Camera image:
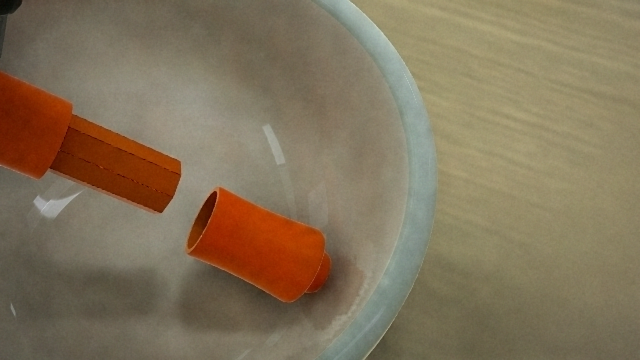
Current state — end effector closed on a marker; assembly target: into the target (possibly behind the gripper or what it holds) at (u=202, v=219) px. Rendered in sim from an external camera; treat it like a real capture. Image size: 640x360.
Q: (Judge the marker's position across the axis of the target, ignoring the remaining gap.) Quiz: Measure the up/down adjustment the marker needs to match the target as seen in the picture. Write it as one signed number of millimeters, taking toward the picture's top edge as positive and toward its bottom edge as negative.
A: -3.3 mm
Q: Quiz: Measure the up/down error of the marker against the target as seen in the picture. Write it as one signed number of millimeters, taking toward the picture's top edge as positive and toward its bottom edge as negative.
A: +3.3 mm
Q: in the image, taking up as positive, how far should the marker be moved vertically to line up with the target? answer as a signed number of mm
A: -3.3 mm
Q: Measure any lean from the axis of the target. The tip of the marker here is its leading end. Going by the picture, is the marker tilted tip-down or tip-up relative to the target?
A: tip-up
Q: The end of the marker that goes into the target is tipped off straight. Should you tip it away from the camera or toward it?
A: toward
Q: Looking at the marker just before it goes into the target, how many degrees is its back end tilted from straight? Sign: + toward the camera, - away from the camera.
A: +10.5°
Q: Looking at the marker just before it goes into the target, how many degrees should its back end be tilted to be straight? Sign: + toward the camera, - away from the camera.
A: -10.5°
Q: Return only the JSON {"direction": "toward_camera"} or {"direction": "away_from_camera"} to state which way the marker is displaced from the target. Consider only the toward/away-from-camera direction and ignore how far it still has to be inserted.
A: {"direction": "toward_camera"}
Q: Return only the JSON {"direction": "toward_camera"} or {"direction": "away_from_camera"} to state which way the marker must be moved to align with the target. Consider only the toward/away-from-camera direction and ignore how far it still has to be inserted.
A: {"direction": "away_from_camera"}
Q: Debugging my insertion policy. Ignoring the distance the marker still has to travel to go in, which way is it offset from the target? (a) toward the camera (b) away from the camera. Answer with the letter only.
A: a
